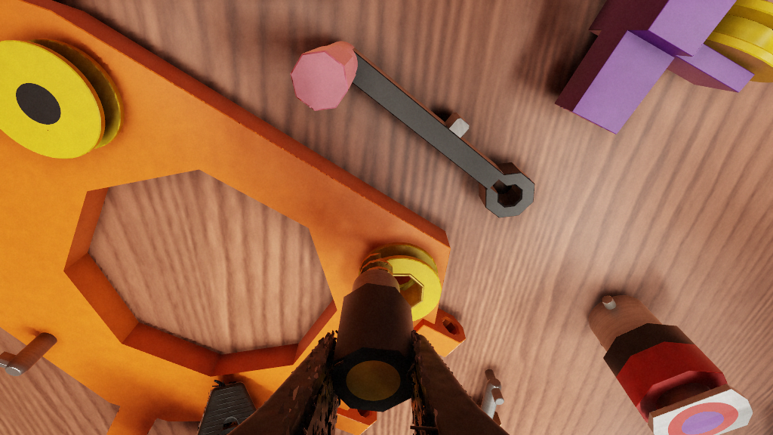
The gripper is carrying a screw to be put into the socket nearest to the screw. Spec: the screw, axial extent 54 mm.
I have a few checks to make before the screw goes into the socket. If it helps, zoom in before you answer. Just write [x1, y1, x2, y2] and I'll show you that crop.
[270, 160, 510, 400]
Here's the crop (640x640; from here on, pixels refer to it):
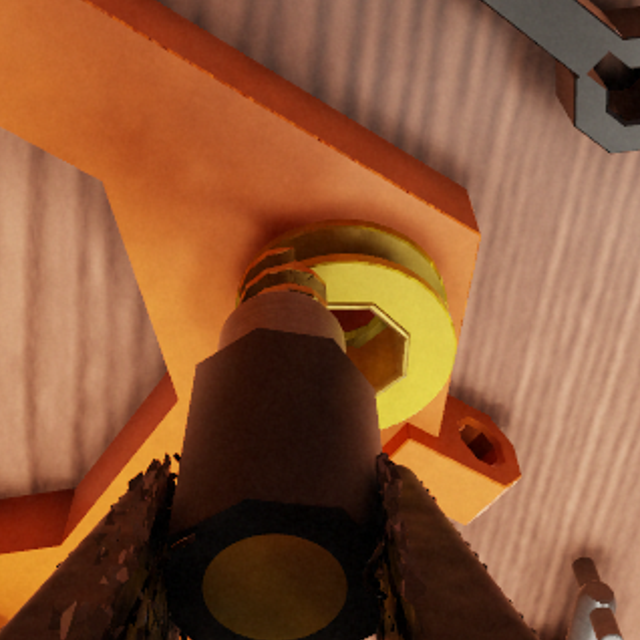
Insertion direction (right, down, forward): [-0.01, -0.48, 0.88]
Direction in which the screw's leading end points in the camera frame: [-0.01, -0.39, 0.92]

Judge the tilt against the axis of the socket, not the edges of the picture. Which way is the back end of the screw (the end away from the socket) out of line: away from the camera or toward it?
Toward it

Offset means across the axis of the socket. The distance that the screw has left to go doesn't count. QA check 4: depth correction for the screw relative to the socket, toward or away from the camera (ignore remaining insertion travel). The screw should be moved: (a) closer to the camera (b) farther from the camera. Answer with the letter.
b

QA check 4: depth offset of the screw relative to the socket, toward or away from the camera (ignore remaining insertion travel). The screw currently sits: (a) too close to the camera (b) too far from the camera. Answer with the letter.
a
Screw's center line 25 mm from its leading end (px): (280, 391)
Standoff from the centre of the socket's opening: 0.7 mm
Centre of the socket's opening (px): (343, 356)
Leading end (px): (283, 281)

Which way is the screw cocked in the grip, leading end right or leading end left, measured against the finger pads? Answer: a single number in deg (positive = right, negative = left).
0
